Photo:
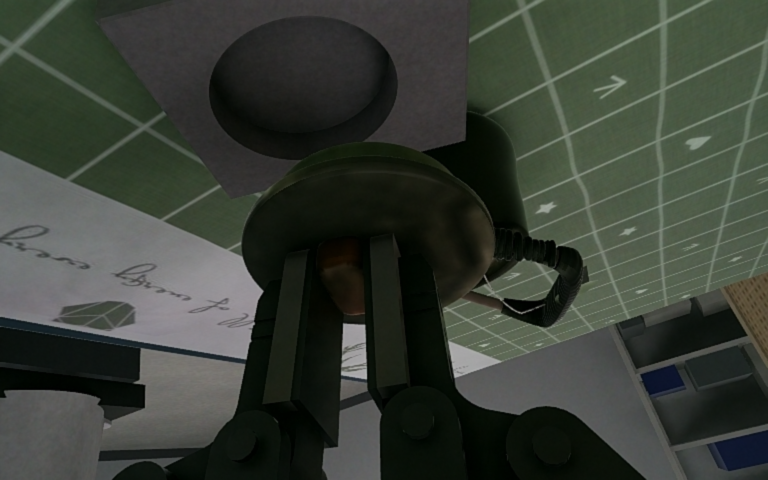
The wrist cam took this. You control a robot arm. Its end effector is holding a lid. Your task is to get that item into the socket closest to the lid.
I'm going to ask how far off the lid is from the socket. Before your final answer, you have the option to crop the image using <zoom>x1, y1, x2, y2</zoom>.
<zoom>140, 0, 550, 410</zoom>
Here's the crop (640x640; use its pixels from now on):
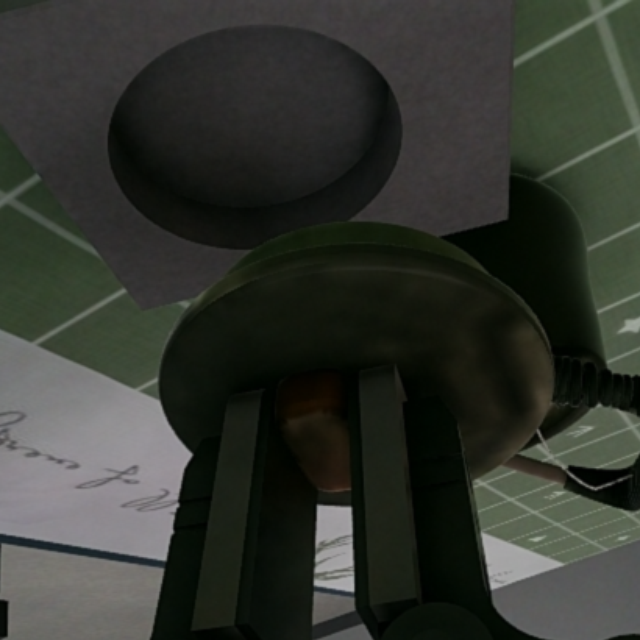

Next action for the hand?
Tilt the lid's back end 9.1° right and 11.7° farther from the camera, pivoting on its leading end. Move the lid 10 mm left and 9 mm farther from the camera. Then guide it straight in.
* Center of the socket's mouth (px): (261, 155)
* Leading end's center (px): (357, 339)
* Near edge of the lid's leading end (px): (343, 219)
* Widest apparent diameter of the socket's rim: 295 px
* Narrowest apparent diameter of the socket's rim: 223 px
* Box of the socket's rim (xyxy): [108, 24, 402, 249]
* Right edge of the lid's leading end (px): (507, 327)
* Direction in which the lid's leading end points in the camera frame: [-0.04, -0.76, 0.65]

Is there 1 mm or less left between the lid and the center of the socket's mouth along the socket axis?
No
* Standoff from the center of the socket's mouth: 55 mm
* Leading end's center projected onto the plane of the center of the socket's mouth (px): (304, 110)
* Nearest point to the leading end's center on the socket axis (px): (302, 380)
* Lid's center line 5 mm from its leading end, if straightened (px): (363, 365)
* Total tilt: 14.8°
